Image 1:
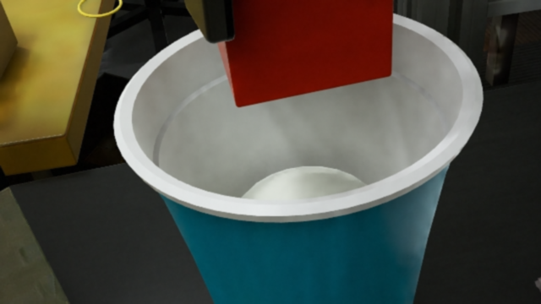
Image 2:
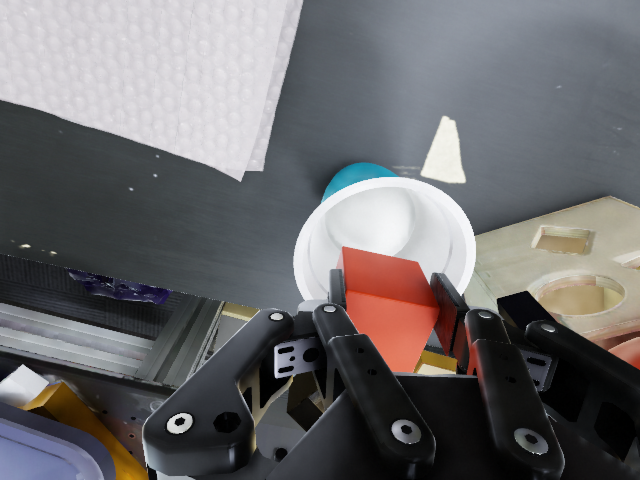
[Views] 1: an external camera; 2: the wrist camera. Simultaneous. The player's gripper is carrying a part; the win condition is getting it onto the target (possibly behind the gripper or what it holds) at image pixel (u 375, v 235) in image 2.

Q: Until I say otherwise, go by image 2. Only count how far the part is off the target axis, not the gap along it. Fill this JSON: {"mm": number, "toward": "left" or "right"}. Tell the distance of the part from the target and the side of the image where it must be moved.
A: {"mm": 11, "toward": "right"}

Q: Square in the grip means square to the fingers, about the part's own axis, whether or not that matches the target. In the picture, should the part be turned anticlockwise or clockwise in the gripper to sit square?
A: anticlockwise

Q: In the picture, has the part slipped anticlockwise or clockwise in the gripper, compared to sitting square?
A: clockwise

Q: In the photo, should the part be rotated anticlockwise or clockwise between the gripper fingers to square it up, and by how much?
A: It should be rotated 11° anticlockwise between the fingers.

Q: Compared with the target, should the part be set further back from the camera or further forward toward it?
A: Further forward
